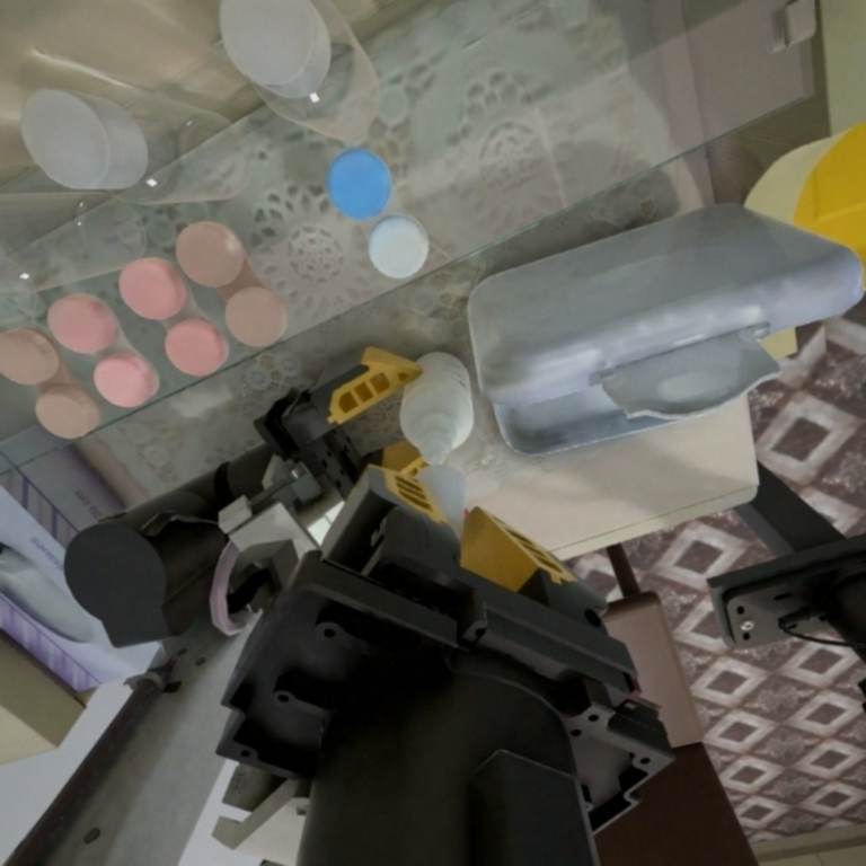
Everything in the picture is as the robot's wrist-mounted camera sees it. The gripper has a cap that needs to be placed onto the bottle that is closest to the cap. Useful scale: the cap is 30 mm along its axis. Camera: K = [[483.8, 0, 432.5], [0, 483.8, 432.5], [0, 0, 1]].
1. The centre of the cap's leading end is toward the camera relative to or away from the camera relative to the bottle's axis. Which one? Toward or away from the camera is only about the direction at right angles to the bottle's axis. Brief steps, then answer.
Leading end at (440, 486), bottle at (434, 461)
Gap along the axis ≈ 30.1 mm
Pushed straight on, it lands at (440, 452)
Its miss has a component of 8.9 px toward the camera
Scale that way ≈ 1.72 px/mm
Offset = 8.9 / 1.72 = 5.2 mm
Final answer: toward
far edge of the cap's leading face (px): (439, 507)
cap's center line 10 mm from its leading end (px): (438, 500)
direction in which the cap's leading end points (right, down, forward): [0.06, -0.52, 0.85]
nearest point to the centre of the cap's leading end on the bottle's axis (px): (433, 495)
